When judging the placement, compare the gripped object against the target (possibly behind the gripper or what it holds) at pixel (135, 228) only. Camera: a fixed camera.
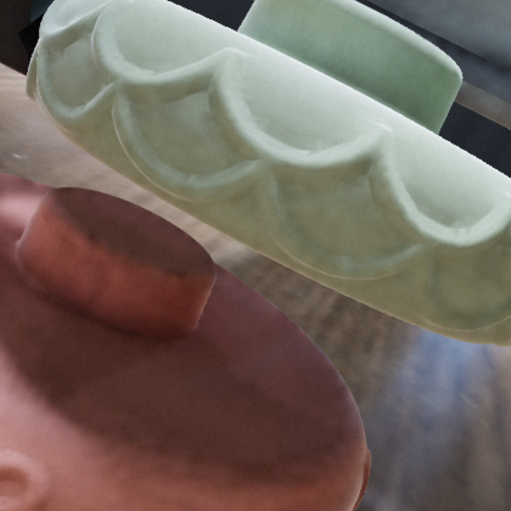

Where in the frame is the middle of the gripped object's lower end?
(262, 225)
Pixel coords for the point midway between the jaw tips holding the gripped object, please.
(274, 179)
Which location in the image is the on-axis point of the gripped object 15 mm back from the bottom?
(321, 114)
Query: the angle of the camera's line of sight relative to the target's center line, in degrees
73
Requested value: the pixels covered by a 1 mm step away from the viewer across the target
2.2
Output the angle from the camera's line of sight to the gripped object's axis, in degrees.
85
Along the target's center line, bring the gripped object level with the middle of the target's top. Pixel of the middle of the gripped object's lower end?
(223, 303)
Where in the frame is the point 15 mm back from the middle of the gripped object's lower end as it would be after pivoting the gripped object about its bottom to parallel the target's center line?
(319, 114)
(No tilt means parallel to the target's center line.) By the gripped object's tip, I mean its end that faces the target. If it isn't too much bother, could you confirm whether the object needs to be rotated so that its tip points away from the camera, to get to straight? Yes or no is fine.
Yes
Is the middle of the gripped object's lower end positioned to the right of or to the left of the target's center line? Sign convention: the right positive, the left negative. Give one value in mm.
14
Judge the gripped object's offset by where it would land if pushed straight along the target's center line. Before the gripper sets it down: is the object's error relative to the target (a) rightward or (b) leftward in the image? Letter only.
a
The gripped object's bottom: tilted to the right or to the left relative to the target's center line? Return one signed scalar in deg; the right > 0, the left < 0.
-1
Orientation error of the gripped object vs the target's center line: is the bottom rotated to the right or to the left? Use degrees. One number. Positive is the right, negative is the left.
-1
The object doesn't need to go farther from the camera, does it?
Yes, it does.
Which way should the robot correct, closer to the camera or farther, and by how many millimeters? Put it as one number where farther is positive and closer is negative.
+12 mm
